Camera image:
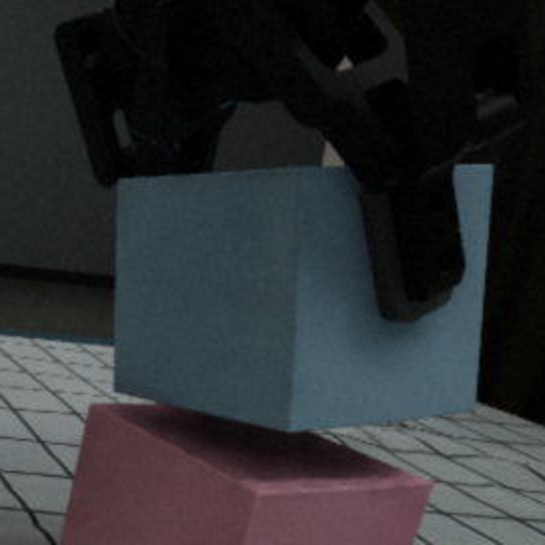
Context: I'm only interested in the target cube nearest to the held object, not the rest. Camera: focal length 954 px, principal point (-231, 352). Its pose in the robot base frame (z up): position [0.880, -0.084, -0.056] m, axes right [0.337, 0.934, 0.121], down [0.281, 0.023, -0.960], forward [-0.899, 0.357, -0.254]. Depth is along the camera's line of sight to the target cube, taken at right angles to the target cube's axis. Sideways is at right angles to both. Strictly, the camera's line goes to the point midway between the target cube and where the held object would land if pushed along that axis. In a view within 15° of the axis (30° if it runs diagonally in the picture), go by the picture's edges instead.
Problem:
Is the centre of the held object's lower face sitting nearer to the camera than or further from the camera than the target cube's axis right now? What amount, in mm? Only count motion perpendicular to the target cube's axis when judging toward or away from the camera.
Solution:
Hard to tell from this view: probably between 1.0 mm nearer and 10.0 mm further. I'd look again from closer, or from another side.
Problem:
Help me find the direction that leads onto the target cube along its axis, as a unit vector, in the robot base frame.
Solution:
[0.00, 0.00, -1.00]
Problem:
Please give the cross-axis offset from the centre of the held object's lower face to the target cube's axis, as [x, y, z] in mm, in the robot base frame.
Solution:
[-1.1, -7.3, 0.0]
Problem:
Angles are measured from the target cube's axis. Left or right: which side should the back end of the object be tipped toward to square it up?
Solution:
Right
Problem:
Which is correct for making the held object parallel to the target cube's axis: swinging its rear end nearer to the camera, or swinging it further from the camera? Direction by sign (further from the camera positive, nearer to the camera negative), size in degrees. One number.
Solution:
-1.4
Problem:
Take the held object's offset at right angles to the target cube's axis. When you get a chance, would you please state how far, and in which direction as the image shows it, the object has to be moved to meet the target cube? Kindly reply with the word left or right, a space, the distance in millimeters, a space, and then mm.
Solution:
left 5.5 mm
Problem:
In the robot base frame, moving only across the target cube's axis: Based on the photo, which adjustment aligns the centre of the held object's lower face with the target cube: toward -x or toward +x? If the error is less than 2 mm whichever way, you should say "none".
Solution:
none
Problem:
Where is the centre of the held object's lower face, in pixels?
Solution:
(282, 402)
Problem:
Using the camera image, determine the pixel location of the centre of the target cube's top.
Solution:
(251, 439)
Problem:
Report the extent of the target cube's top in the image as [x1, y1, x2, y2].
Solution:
[87, 402, 438, 489]
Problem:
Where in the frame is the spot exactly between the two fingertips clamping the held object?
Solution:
(300, 303)
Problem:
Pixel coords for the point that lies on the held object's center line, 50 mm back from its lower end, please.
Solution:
(289, 242)
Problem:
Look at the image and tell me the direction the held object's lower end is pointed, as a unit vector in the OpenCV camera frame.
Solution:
[0.03, 0.99, 0.14]
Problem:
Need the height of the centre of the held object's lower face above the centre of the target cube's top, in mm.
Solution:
12.8 mm
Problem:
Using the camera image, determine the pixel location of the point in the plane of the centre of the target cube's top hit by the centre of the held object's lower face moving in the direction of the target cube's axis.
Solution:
(271, 441)
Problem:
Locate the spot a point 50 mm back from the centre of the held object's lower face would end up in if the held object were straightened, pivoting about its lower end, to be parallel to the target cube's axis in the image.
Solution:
(324, 245)
